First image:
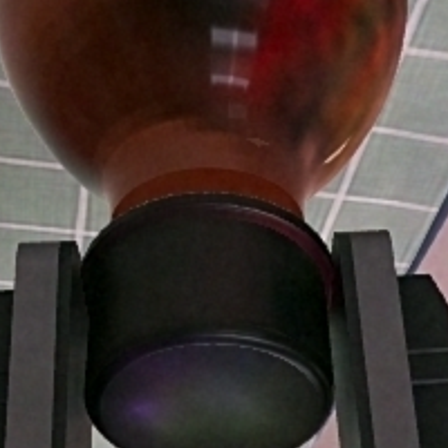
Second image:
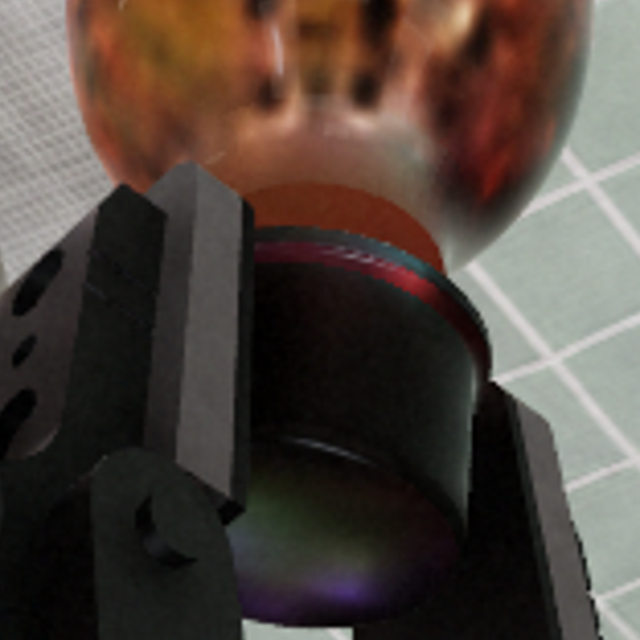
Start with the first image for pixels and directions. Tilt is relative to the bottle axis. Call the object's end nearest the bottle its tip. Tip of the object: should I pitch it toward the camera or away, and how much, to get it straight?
Toward, 7°
